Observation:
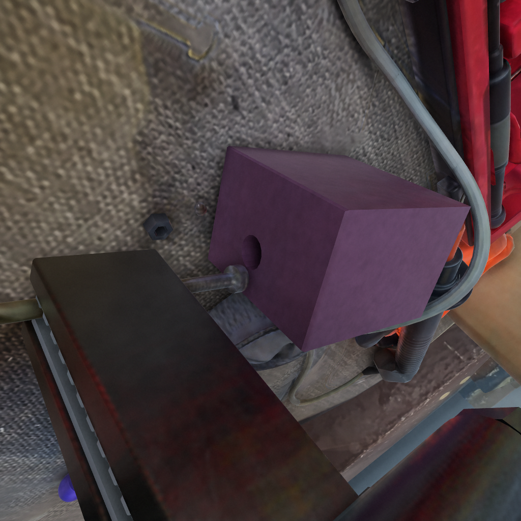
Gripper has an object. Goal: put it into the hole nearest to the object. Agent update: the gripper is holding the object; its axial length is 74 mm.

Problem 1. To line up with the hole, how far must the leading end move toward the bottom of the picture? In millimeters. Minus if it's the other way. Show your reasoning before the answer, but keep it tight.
Leading end at [242, 277], hole at [251, 252]
Gap along the axis ≈ 0.6 mm
Pushed straight in, it lands at [244, 277]
Its miss has a component of 23.9 px toward the bottom of the picture
Scale that way ≈ 3.94 px/mm
Offset = 23.9 / 3.94 = 6.1 mm
So: -6.1

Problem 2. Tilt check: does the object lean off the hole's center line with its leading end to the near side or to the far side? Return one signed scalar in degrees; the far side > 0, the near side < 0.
+8

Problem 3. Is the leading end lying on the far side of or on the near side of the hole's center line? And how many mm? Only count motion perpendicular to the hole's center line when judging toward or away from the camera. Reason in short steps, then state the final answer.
Leading end at [242, 277], hole at [251, 252]
Gap along the axis ≈ 0.6 mm
Pushed straight in, it lands at [244, 277]
Its miss has a component of 9.9 px to the far side
Scale that way ≈ 2.21 px/mm
Offset = 9.9 / 2.21 = 4.5 mm
So: Far side, 4.5 mm
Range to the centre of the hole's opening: 10.3 cm
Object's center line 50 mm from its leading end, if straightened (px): [19, 309]
